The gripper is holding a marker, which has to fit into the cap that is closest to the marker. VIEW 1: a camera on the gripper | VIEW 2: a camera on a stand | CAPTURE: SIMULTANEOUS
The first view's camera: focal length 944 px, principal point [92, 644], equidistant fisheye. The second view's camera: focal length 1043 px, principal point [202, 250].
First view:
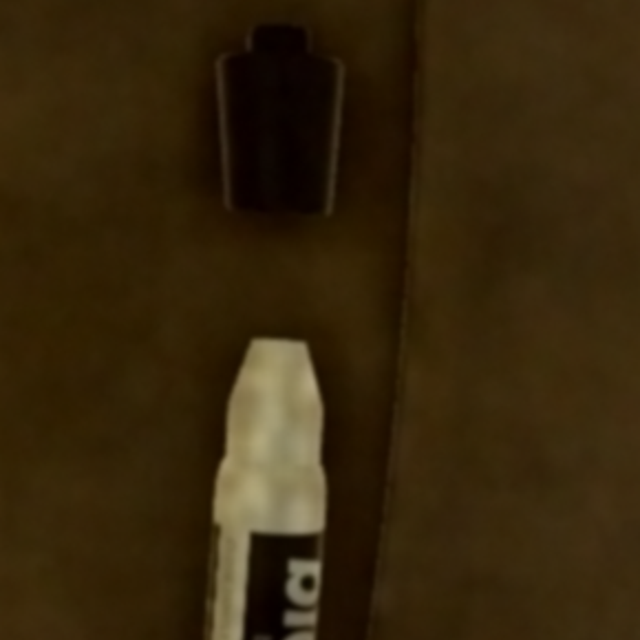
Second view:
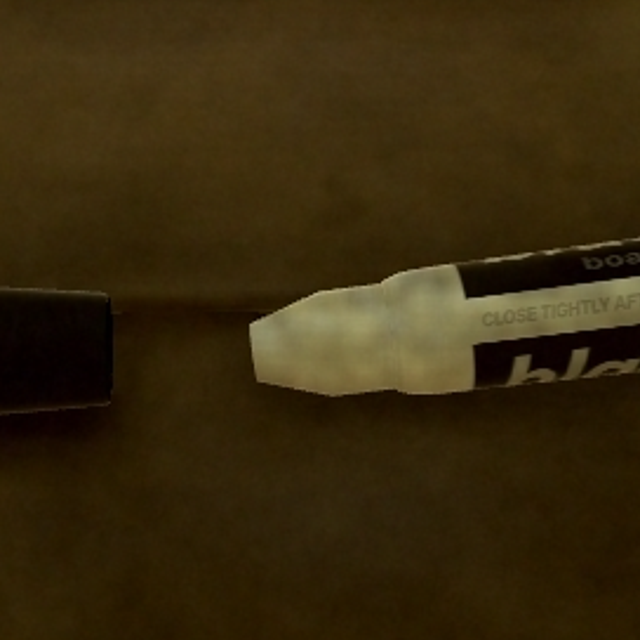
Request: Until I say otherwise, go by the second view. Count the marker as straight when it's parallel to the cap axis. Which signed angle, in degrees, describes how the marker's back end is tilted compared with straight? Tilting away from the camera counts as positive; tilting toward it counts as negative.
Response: -7°

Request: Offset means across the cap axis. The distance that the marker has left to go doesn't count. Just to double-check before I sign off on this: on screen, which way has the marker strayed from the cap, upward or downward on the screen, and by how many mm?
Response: Downward, 0.8 mm

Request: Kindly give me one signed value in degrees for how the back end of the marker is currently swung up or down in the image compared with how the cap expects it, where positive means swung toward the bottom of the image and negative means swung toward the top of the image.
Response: -6°

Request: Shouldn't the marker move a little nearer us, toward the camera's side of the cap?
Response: Yes

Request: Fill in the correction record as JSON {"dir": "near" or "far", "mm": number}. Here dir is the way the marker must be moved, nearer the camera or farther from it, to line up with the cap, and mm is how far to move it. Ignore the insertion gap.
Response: {"dir": "near", "mm": 1.9}

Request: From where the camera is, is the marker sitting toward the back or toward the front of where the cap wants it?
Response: back
